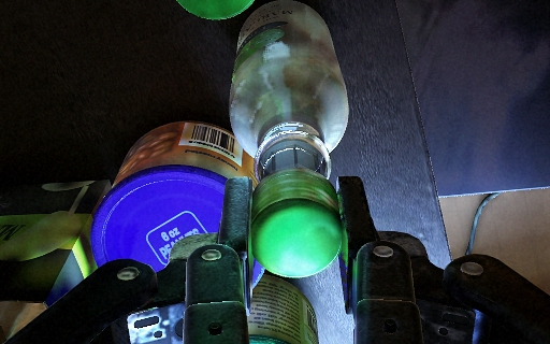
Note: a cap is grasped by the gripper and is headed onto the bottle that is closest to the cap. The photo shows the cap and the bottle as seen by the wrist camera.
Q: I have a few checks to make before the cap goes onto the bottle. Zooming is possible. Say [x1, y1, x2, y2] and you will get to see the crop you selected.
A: [210, 120, 360, 270]
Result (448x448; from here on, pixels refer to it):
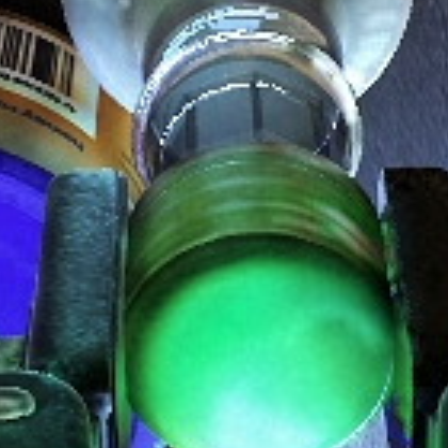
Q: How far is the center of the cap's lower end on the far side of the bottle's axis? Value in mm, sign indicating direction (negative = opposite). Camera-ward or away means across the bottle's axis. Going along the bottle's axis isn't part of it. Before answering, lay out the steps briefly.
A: Leading end at (253, 257), bottle at (252, 219)
Gap along the axis ≈ 11.1 mm
Pushed straight on, it lands at (249, 202)
Its miss has a component of 17.5 px closer to the camera
Scale that way ≈ 8.64 px/mm
Offset = 17.5 / 8.64 = 2.0 mm
Answer: -2.0
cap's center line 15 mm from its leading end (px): (257, 342)
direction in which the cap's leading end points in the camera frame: [0.00, -0.46, 0.89]
